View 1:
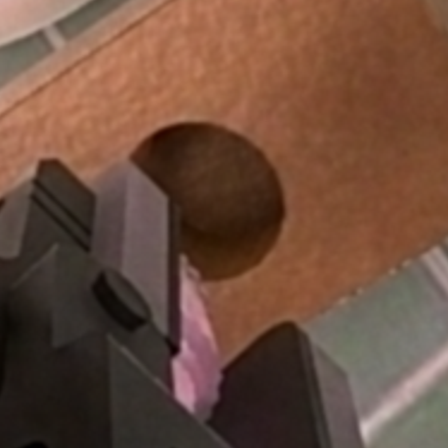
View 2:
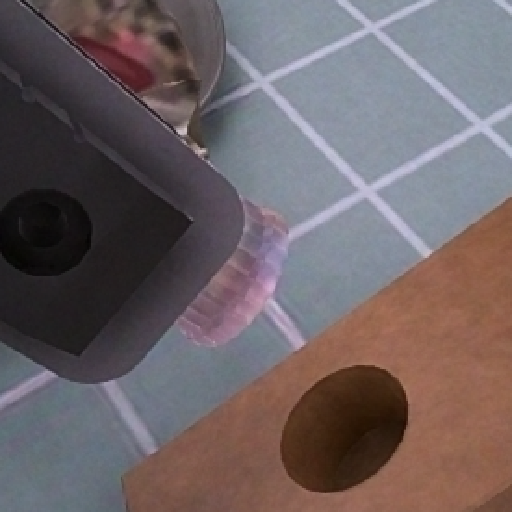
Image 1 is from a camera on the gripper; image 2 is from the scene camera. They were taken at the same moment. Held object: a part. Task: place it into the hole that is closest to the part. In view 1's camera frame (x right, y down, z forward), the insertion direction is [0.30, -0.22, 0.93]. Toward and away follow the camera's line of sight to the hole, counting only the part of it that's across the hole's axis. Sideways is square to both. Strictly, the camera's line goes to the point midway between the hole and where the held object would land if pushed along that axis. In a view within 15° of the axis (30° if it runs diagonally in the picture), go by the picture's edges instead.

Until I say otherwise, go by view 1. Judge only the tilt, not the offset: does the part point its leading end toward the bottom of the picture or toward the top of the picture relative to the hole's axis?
down
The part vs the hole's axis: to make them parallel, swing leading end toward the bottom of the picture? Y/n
no
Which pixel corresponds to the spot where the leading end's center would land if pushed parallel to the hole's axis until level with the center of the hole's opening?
(183, 218)
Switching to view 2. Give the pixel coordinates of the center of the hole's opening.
(342, 426)
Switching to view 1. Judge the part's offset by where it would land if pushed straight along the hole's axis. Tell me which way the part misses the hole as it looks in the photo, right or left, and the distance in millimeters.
Left, 2 millimeters
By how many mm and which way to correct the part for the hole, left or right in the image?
2 mm right
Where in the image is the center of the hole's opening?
(200, 202)
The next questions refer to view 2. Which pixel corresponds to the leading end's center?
(243, 282)
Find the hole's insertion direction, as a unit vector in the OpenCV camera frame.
[0.49, 0.60, 0.63]
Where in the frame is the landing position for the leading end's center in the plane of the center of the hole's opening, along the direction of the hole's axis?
(358, 411)
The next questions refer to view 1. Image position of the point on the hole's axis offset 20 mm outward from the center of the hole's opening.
(159, 267)
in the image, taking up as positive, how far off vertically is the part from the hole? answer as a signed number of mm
-2 mm
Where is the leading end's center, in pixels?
(125, 310)
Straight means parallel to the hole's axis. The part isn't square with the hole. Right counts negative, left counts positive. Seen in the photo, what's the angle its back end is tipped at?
-17.9°
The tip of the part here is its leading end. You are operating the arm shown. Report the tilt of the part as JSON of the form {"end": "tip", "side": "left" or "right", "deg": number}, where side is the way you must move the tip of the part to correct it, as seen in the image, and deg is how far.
{"end": "tip", "side": "right", "deg": 17.9}
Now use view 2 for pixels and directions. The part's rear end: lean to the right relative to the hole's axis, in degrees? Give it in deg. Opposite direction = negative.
-15.4
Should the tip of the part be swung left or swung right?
It should be swung left.
